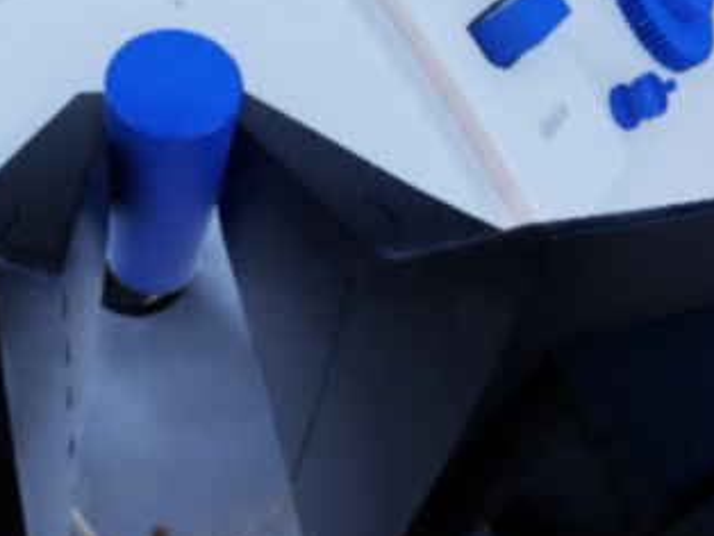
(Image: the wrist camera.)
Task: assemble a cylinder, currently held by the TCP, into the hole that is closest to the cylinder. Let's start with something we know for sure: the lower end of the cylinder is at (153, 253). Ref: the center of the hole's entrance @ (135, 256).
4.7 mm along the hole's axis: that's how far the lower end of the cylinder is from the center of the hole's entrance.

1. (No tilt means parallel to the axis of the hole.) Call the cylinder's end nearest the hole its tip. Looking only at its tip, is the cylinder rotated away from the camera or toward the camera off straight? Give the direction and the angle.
Away from the camera, 8°
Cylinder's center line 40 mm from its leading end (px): (168, 125)

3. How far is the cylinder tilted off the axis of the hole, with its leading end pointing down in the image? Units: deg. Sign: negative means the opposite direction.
21

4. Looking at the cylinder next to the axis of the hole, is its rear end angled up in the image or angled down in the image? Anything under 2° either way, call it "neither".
Up
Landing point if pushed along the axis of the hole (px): (145, 257)

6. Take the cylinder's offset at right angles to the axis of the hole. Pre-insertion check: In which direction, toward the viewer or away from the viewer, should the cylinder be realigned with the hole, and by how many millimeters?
Toward the viewer, 2 mm
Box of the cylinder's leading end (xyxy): [107, 212, 199, 297]
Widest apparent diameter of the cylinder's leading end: 93 px
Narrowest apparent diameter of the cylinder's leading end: 84 px
